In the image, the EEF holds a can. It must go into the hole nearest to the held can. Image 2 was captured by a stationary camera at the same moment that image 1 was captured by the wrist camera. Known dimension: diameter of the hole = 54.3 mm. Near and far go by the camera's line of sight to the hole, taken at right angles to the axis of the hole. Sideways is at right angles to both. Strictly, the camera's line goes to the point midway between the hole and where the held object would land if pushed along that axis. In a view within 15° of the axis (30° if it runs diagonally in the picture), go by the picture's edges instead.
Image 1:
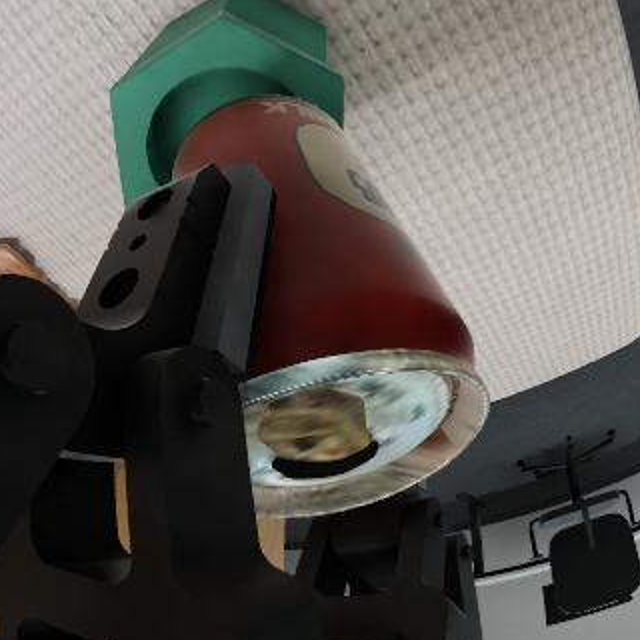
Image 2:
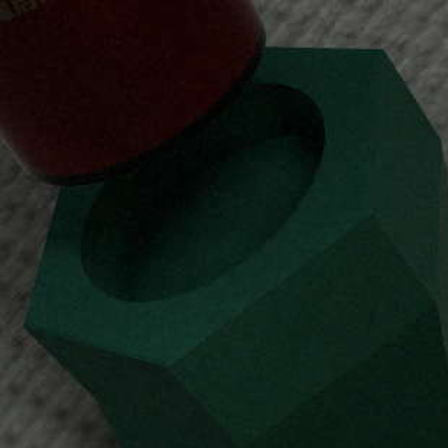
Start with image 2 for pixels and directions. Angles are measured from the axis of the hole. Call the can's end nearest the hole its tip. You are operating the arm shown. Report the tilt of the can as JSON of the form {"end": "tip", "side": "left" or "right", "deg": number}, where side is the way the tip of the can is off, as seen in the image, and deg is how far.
{"end": "tip", "side": "left", "deg": 6.2}
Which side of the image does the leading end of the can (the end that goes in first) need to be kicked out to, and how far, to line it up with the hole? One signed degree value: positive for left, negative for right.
-6.2°
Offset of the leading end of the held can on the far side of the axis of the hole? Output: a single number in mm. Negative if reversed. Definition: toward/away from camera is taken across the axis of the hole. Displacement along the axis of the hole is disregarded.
9
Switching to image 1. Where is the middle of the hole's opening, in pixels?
(230, 150)
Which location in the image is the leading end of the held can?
(264, 178)
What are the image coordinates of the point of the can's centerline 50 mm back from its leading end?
(293, 299)
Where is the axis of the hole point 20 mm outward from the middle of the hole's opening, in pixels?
(231, 174)
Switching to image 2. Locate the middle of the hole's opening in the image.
(197, 188)
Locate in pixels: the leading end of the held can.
(139, 92)
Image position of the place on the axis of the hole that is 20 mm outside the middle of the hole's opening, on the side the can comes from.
(140, 116)
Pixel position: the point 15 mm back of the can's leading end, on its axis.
(101, 29)
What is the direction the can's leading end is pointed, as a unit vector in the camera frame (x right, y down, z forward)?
[0.48, 0.68, 0.56]
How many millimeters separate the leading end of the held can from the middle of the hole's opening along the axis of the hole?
19 mm
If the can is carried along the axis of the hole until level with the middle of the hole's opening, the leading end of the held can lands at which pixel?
(192, 158)
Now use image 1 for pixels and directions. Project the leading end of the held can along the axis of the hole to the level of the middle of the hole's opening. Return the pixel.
(259, 155)
